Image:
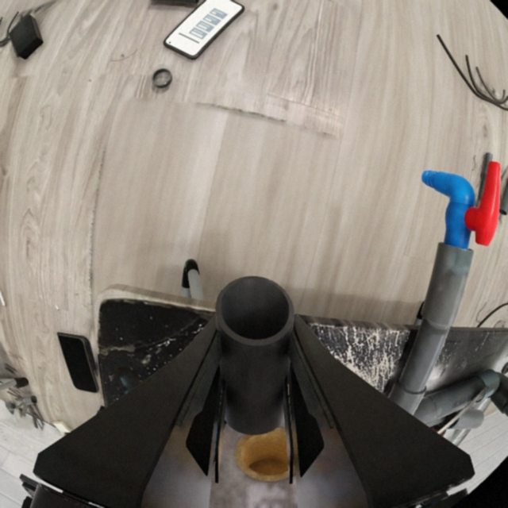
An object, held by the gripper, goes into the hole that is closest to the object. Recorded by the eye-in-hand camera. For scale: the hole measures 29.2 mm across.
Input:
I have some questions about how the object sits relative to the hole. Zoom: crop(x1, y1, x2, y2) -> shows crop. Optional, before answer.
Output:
crop(90, 218, 380, 508)
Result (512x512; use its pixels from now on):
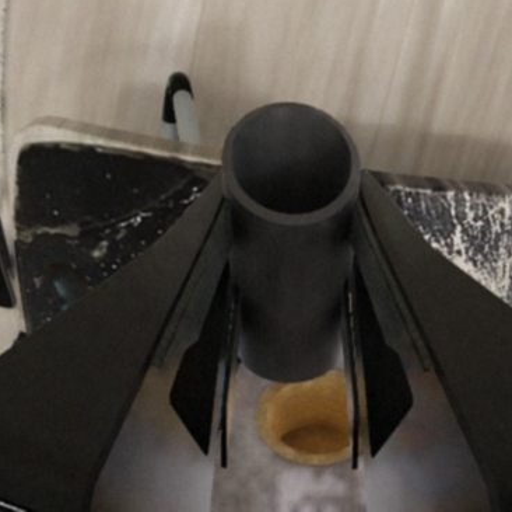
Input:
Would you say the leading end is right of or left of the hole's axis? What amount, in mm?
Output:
8.1 mm left
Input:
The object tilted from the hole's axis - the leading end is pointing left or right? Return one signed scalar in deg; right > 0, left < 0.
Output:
-1
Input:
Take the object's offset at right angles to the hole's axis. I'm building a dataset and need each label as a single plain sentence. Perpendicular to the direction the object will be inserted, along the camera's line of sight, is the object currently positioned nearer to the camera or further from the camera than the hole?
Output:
It is positioned further from the camera.
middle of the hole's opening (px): x=318, y=413
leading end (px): x=289, y=343
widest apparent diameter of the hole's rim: 101 px
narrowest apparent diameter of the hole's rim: 77 px
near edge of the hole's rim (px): x=318, y=454
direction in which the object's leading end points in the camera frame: [-0.01, 0.97, 0.24]
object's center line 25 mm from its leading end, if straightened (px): x=288, y=269
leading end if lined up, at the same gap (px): x=322, y=347
